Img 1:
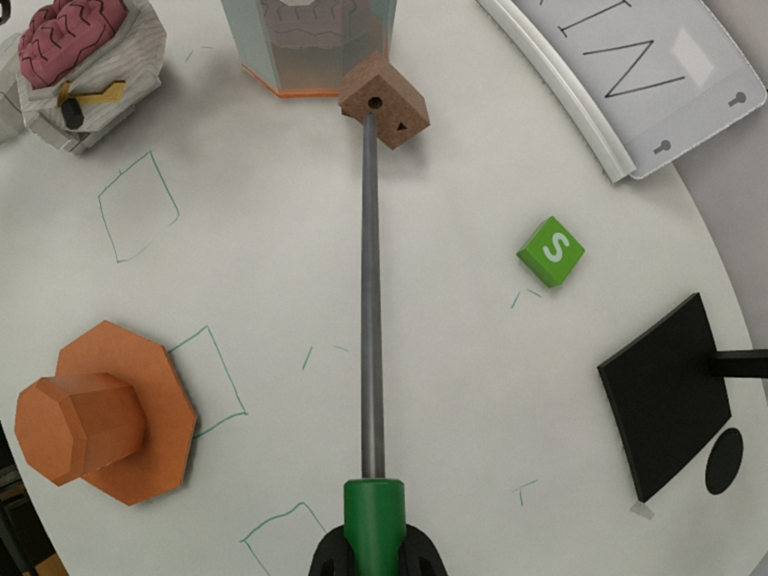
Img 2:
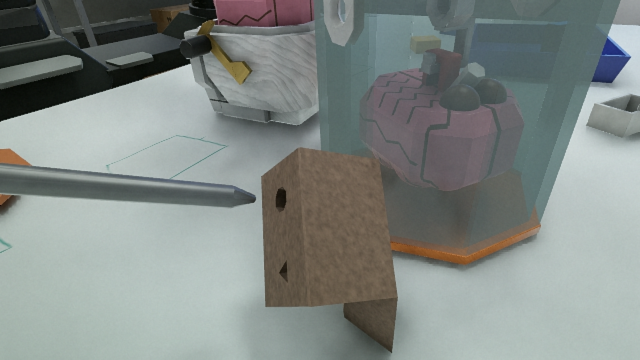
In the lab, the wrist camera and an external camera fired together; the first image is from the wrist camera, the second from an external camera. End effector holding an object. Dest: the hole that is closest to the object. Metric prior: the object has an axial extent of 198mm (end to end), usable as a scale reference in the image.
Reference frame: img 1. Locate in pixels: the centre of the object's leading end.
(369, 113)
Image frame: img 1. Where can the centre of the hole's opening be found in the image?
(375, 103)
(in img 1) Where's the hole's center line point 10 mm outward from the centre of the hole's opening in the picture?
(375, 114)
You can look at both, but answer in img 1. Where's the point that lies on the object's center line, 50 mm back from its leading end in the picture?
(369, 183)
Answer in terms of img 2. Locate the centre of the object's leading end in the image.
(255, 198)
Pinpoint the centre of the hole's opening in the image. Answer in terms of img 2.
(280, 199)
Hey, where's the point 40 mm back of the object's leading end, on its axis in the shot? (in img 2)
(87, 185)
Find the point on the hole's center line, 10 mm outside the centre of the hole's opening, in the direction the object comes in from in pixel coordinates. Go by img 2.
(247, 197)
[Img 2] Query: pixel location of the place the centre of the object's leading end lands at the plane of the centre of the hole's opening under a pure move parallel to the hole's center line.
(276, 200)
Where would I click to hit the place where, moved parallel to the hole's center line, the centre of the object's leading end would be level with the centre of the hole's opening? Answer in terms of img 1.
(369, 106)
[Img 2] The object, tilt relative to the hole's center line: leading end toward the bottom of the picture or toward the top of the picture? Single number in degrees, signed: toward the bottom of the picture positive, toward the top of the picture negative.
0.8
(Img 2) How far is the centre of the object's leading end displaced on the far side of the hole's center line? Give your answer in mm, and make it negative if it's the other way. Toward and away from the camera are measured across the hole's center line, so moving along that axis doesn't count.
3.2
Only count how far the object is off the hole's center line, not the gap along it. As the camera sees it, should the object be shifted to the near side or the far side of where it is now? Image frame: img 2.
the near side
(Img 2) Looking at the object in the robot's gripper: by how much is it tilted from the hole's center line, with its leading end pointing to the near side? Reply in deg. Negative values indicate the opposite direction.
0.8
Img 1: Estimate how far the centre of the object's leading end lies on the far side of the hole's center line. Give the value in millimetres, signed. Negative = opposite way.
1.6
